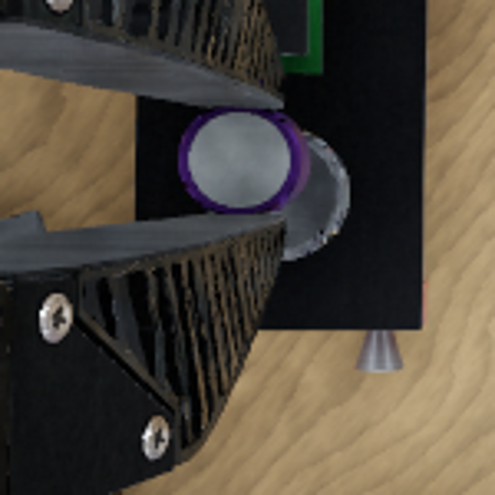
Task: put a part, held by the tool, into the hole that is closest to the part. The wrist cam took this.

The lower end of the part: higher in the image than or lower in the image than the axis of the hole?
higher
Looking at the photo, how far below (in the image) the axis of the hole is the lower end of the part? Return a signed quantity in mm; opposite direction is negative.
-5.4
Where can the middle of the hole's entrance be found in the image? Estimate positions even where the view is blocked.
(275, 193)
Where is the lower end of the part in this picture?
(252, 160)
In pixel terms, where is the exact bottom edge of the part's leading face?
(252, 216)
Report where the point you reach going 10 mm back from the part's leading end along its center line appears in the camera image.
(239, 160)
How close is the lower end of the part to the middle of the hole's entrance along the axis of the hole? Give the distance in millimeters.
Hard to tell from nearly end-on: roughly 6 to 30 mm. A look from the side would settle it.
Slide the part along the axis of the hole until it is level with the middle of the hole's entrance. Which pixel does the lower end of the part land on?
(266, 161)
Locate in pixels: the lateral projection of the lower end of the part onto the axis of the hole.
(262, 194)
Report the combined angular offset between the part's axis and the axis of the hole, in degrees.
0 deg
